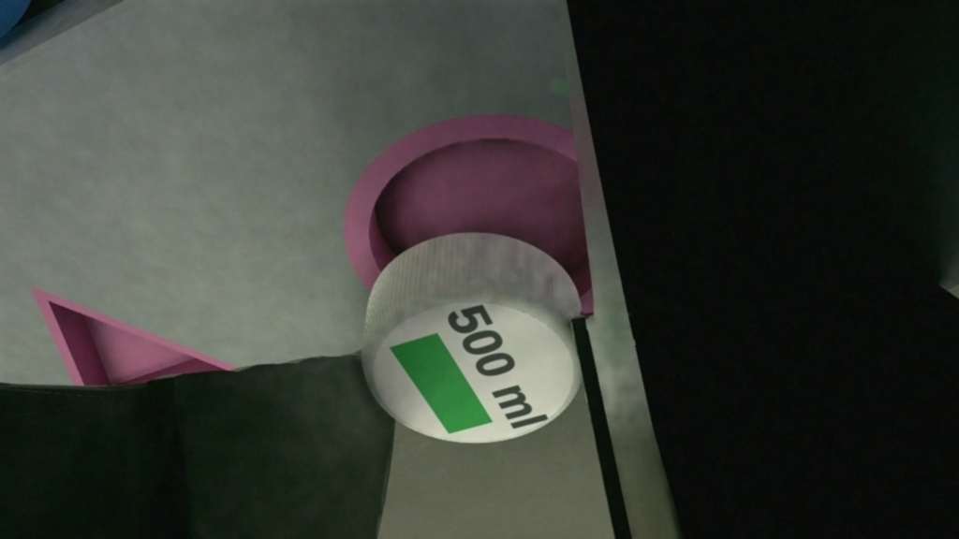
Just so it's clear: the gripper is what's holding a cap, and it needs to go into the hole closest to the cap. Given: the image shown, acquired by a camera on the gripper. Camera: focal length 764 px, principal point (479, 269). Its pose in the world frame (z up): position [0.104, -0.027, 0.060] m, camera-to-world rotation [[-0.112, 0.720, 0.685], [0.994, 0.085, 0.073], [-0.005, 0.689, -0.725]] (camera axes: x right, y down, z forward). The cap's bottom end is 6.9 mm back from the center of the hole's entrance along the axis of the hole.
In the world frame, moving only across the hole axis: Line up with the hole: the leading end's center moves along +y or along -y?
+y
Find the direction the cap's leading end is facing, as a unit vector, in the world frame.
[0.08, 0.01, -1.00]
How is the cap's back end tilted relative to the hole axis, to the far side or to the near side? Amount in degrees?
Near side, 5°
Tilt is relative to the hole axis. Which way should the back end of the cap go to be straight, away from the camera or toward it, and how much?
Away from the camera, 5 degrees.
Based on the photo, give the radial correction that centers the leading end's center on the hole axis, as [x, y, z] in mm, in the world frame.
[-9.8, 1.6, 0.0]
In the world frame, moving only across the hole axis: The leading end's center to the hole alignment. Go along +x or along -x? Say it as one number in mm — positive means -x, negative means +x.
9.8
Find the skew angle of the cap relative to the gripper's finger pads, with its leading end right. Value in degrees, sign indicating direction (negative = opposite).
0
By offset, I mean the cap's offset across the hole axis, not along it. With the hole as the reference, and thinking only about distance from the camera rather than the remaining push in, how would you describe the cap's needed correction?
Closer to the camera
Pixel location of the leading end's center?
(474, 318)
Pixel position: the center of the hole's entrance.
(492, 241)
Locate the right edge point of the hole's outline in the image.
(616, 242)
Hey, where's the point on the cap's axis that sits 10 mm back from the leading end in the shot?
(473, 365)
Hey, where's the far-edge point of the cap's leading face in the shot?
(475, 390)
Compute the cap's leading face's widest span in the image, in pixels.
214 px
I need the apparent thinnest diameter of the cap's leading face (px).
158 px
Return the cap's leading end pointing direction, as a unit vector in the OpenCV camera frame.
[0.01, -0.63, 0.78]
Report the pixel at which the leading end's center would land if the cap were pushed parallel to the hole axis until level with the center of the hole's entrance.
(474, 286)
